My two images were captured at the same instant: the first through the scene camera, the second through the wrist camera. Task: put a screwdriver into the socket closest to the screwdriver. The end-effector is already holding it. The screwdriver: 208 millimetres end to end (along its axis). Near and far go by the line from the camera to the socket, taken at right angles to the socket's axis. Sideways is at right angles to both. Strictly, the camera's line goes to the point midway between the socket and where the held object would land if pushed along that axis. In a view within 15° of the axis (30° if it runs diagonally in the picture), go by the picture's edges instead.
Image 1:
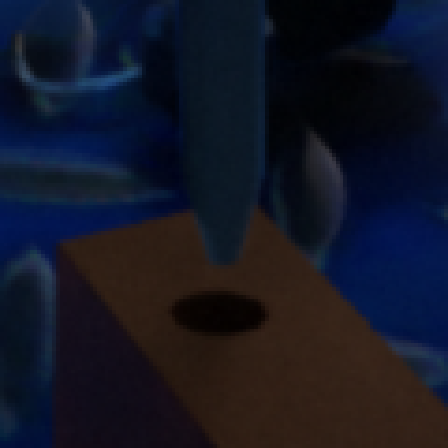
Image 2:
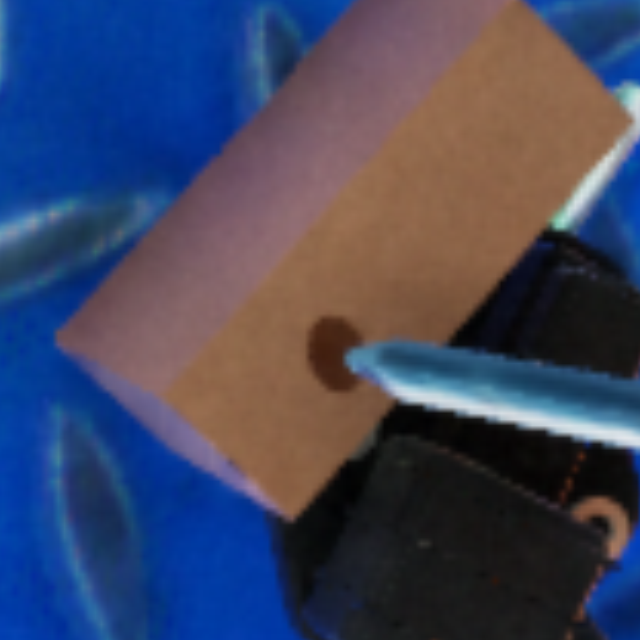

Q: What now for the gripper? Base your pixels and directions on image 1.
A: Tilt the screwdriver's tail end 4 deg to the right and 11 deg away from the viewer, pivoting on its leading end. Then slide it straight in.
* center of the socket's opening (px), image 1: [218, 313]
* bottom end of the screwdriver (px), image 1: [224, 258]
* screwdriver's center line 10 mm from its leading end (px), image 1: [221, 160]
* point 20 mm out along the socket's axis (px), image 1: [231, 83]
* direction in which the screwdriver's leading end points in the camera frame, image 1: [0.05, 0.79, 0.61]
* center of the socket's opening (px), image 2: [337, 354]
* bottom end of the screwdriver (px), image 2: [354, 359]
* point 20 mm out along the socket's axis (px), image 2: [415, 386]
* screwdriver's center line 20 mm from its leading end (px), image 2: [479, 389]
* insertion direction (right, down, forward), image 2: [-0.36, -0.08, 0.93]
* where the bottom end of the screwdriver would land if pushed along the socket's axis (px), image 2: [336, 352]
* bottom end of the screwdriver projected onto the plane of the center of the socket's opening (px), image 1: [221, 313]
